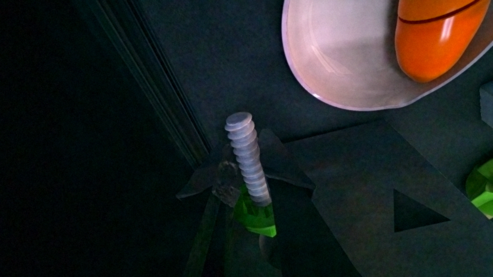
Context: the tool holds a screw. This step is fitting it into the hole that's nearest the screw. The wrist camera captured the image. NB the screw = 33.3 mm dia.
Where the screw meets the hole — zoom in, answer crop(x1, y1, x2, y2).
crop(170, 57, 390, 277)
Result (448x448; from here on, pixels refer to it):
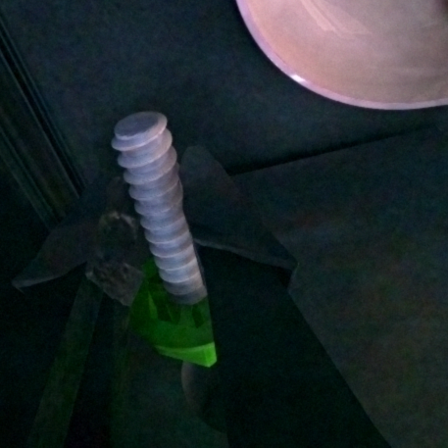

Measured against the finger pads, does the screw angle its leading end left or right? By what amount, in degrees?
1° right

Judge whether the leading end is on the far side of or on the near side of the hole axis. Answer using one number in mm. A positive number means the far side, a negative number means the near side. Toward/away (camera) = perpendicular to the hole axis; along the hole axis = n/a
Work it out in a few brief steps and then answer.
Leading end at (200, 321), hole at (241, 370)
Gap along the axis ≈ 26.3 mm
Pushed straight in, it lands at (215, 370)
Its miss has a component of 7.2 px to the far side
Scale that way ≈ 3.38 px/mm
Offset = 7.2 / 3.38 = 2.1 mm
So: +2.1

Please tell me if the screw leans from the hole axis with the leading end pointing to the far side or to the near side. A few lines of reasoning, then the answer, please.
Leading end at (200, 321)
50 mm back along its center line: (149, 164)
If it were straight, that would be at (156, 180)
The difference has a component of 18.8 px to the far side
At about 3.2 px/mm, that's 18.8 / 3.2 = 5.9 mm
Its back end leans asin(5.9 / 50) = 7° that way, so its leading end points to the near side
So: Near side

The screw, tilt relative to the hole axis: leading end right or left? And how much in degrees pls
1° right
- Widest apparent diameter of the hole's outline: 124 px
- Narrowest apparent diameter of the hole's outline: 119 px
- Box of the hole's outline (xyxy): [181, 316, 304, 436]
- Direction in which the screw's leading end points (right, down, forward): [0.26, 0.81, 0.52]
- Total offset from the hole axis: 7.3 mm
